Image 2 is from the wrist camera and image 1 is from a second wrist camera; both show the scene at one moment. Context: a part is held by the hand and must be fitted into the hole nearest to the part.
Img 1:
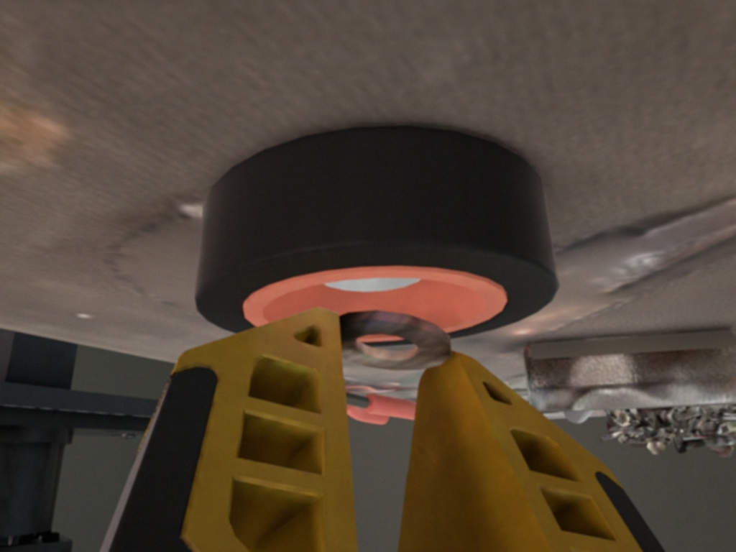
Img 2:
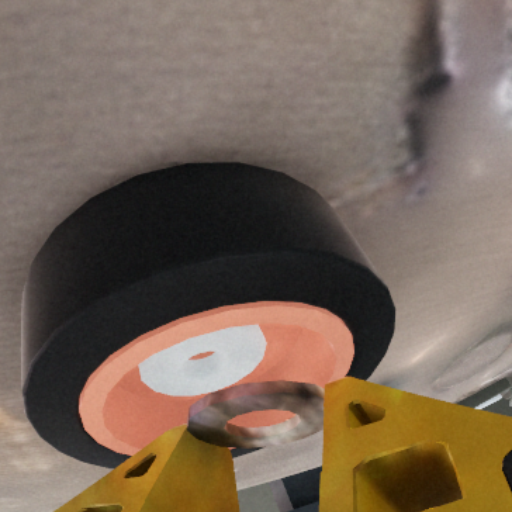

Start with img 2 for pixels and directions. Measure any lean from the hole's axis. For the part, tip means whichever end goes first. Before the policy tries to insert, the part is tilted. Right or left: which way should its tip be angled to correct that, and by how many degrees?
Left, 13 degrees

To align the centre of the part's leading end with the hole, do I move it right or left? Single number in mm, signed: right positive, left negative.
-6

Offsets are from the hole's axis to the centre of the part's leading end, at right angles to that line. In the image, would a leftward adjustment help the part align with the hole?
Yes

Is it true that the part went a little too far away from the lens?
Yes
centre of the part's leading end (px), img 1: (387, 338)
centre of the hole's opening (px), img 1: (372, 313)
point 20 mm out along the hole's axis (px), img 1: (374, 416)
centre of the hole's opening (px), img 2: (223, 402)
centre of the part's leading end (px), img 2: (261, 414)
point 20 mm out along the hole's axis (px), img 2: (261, 508)
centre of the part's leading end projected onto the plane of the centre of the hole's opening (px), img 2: (253, 394)
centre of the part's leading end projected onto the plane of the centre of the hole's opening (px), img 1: (386, 319)
